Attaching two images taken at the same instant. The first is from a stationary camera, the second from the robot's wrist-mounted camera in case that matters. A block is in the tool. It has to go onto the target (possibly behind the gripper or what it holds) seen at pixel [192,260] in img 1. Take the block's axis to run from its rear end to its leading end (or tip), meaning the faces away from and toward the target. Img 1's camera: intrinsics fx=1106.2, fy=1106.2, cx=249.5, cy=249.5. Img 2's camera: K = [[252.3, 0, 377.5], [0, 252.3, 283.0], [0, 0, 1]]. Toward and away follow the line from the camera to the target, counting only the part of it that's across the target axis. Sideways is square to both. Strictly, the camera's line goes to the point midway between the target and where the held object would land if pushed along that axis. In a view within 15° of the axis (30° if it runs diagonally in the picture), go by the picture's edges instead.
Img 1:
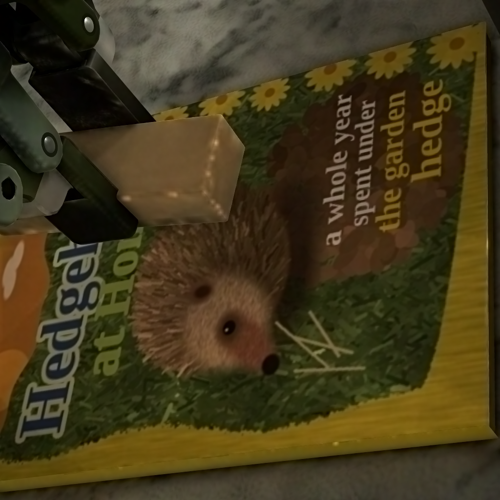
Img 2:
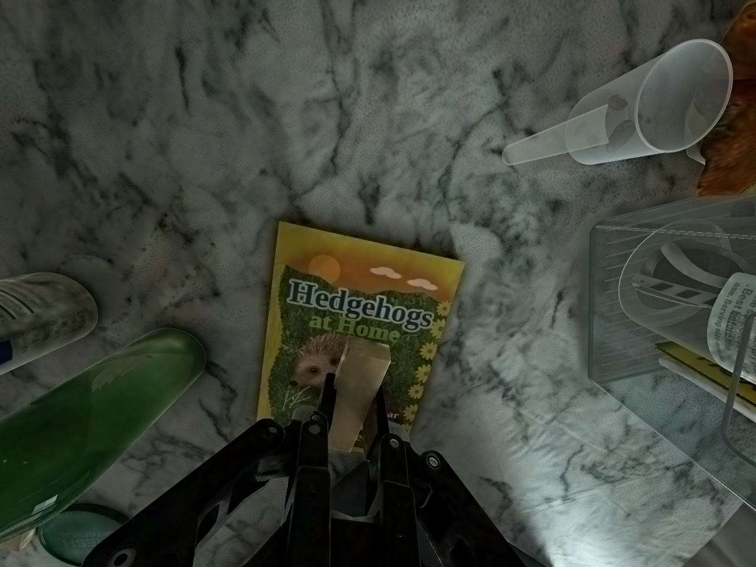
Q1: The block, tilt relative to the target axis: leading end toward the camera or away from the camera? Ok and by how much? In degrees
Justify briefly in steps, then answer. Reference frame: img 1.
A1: Leading end at (120, 194)
10 mm back along its center line: (102, 173)
If it were straight, that would be at (100, 174)
The difference has a component of 0.9 px toward the camera
At about 2.26 px/mm, that's 0.9 / 2.26 = 0.4 mm
Its rear end leans asin(0.4 / 10) = 2° that way, so its leading end points away from the camera
=> 2° away

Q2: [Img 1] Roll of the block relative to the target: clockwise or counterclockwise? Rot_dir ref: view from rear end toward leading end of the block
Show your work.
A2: Across its leading end, its midline runs from (108, 231) to (131, 158)
Matched to the target, that would run from (112, 230) to (127, 159)
So it's rolled about 7° clockwise
=> clockwise

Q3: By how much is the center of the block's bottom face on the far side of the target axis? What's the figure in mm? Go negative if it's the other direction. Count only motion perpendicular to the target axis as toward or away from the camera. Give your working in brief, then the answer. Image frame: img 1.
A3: Img 1: leading end at (120, 194), target at (192, 260)
Img 2: leading end at (350, 387), target at (350, 358)
Let g be the gap along the axis, d the offset away from img 1's camera, and s the offset downward in img 1
s ≈ 1.0 mm
In img 1 it looks 27.7 mm out along the axis: 0.71 g + 0.7 d = 27.7
In img 2 it looks 17.3 mm out along the axis: 0.55 g - 0.51 d - 0.66 s = 17.3
Solving: g = 35.7 mm, d = 3.3 mm
=> 3.3

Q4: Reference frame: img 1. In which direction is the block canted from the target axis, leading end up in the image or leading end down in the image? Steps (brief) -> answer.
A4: Leading end at (120, 194)
10 mm back along its center line: (102, 173)
If it were straight, that would be at (100, 174)
The difference has a component of 2.1 px up in the image
At about 3.64 px/mm, that's 2.1 / 3.64 = 0.6 mm
Its rear end leans asin(0.6 / 10) = 3° that way, so its leading end points down in the image
=> down
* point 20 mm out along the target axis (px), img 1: (157, 226)
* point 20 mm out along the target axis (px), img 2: (348, 375)
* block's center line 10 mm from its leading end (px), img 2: (349, 399)
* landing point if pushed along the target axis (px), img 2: (353, 355)
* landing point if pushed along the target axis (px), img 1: (185, 257)
